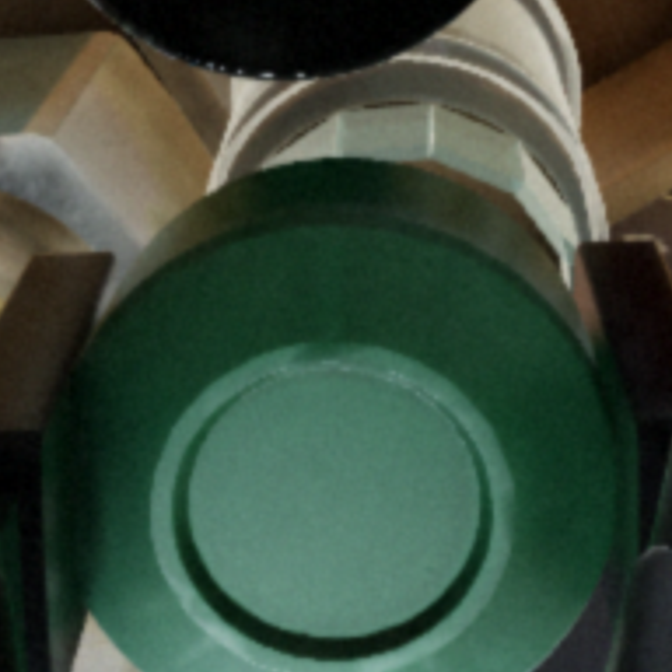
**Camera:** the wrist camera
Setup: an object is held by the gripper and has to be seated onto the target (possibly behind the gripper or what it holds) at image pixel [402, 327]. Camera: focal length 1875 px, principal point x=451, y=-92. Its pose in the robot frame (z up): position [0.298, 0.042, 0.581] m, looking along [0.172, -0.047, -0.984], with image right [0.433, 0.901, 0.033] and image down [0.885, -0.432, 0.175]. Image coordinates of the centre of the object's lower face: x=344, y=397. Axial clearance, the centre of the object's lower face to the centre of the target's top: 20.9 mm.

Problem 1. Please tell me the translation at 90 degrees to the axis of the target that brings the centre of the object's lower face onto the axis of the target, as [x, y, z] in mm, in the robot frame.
[4.7, 3.0, 0.0]
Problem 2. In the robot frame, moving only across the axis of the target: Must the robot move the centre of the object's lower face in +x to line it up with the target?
Yes
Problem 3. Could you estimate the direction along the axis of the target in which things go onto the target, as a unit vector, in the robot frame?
[0.00, 0.00, -1.00]
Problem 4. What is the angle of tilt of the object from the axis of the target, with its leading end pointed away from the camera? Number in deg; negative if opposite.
-0.3
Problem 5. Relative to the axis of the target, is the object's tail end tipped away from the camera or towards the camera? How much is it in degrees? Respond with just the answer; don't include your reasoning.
Away, 0.3°
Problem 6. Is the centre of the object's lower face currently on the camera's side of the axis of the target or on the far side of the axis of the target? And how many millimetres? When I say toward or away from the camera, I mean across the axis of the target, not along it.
Camera's side, 3 mm
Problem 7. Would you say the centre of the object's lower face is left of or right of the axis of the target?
Left
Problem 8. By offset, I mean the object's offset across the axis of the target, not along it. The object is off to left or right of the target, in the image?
Left
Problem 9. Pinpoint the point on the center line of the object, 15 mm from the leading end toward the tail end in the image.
x=335, y=488
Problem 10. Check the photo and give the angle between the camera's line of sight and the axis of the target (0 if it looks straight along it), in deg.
22.6°
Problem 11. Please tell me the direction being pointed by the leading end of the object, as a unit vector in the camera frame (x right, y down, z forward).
[-0.02, -0.18, 0.98]
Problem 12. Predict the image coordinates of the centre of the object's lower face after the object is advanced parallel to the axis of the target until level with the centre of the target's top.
x=349, y=297
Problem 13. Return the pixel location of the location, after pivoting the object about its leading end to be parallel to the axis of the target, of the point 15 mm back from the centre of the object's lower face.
x=339, y=487
